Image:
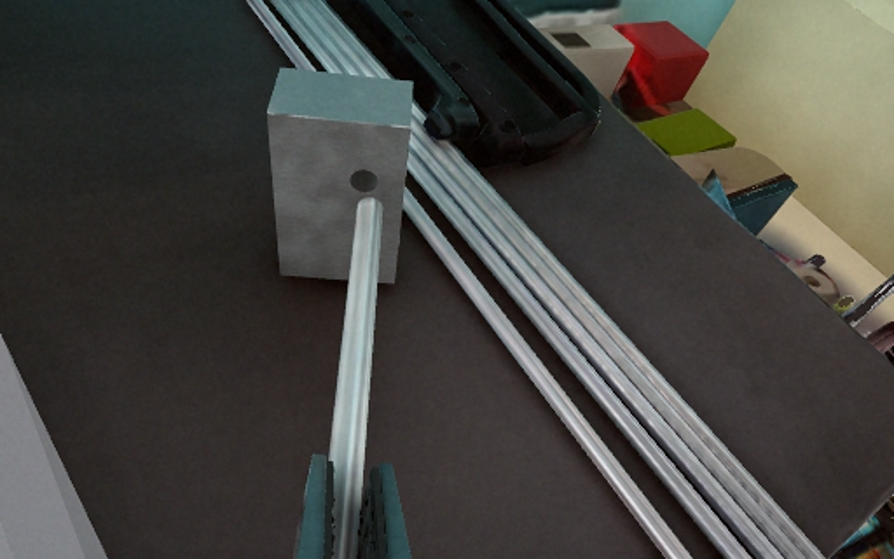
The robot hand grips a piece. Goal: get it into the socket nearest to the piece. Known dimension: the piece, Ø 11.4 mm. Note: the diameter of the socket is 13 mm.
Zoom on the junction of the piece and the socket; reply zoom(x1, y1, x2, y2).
zoom(270, 100, 450, 280)
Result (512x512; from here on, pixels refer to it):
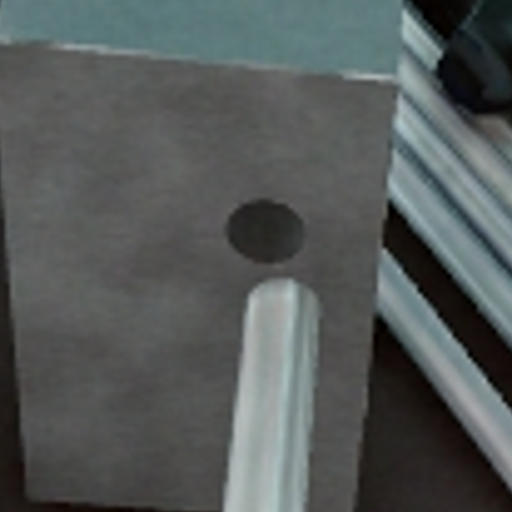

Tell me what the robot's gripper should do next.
Shift the piece 4.1 mm left. Then slide it straight in.

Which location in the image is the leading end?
x=283, y=306

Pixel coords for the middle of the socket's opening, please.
x=266, y=232

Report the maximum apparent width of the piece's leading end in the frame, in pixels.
73 px

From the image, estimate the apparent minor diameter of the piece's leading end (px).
55 px

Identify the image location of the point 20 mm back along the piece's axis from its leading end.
x=275, y=392

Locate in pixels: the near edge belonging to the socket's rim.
x=269, y=200

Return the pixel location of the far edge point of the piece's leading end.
x=280, y=333

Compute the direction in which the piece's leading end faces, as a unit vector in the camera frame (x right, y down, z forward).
[-0.02, -0.72, 0.69]

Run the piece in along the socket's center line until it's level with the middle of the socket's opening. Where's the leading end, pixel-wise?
x=290, y=237
